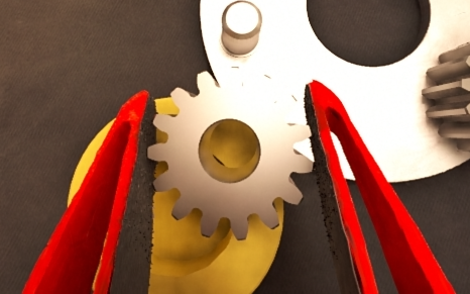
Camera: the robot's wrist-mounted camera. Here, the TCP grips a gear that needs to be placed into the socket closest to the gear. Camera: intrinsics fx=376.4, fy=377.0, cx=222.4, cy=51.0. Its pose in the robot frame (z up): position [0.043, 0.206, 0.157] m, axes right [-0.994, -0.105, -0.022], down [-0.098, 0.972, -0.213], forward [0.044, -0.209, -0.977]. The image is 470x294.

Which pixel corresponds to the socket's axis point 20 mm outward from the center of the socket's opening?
[164, 219]

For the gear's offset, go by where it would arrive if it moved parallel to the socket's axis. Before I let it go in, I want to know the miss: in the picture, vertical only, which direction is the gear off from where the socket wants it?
Up

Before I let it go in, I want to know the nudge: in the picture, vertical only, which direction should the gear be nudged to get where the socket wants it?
Down

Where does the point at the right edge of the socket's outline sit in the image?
[238, 206]

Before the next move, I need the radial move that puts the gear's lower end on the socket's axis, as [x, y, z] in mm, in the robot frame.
[17.6, 23.1, 0.0]

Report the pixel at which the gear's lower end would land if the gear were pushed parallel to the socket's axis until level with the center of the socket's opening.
[233, 142]

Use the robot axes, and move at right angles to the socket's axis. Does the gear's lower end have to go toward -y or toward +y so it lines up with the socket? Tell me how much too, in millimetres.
+y, 23.1 mm

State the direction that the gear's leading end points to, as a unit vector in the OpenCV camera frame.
[0.07, 0.17, 0.98]

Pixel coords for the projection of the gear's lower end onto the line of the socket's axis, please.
[168, 214]

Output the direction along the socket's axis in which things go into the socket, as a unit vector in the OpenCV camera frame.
[0.02, 0.21, 0.98]

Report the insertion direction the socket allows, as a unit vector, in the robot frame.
[0.00, 0.00, -1.00]

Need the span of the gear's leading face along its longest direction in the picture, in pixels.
137 px

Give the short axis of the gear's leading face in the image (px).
132 px

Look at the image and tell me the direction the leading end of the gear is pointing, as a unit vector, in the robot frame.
[-0.04, -0.05, -1.00]

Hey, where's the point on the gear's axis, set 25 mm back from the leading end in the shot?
[229, 150]

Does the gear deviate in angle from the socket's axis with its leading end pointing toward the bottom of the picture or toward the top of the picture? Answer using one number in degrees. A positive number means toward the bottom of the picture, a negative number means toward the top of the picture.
-3

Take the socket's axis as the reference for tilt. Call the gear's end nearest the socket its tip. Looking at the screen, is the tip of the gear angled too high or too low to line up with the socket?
Too high

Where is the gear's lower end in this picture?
[233, 143]
